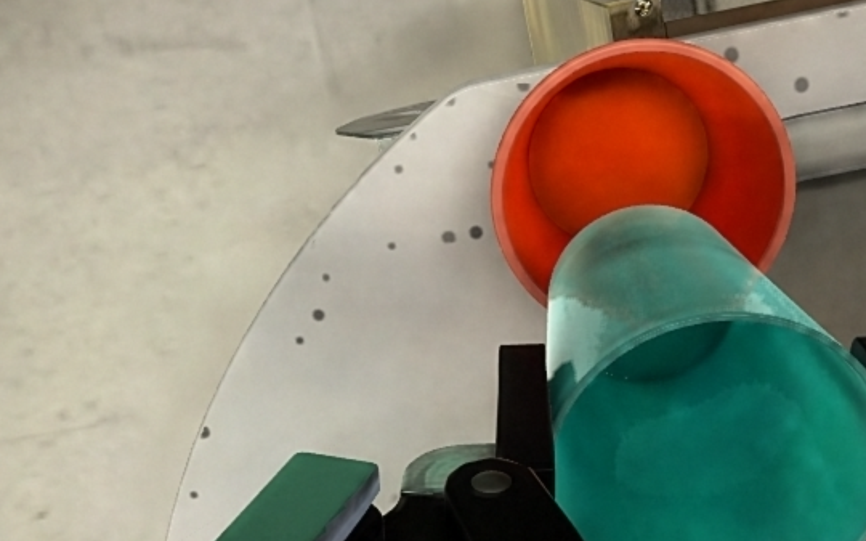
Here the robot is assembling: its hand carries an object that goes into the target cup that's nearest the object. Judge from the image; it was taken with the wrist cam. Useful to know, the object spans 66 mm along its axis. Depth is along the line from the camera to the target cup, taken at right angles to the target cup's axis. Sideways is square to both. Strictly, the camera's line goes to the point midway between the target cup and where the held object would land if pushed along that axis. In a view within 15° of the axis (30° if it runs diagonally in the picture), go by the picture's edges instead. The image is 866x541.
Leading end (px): x=643, y=295
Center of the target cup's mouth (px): x=643, y=195
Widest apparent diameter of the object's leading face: 194 px
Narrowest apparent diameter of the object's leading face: 176 px
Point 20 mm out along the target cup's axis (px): x=661, y=219
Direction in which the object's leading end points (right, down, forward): [-0.03, -0.37, 0.93]
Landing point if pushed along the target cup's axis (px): x=640, y=288
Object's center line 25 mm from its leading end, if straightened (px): x=665, y=338
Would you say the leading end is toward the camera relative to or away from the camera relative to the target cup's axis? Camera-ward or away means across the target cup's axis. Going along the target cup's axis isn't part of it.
Away
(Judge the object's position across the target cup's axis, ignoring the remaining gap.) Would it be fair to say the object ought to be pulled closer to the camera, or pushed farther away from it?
pulled
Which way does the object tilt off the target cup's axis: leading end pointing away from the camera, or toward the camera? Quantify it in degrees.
4.3 degrees toward
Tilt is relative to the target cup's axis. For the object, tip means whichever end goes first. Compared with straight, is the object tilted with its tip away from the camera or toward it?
It's tilted with its tip toward the camera.
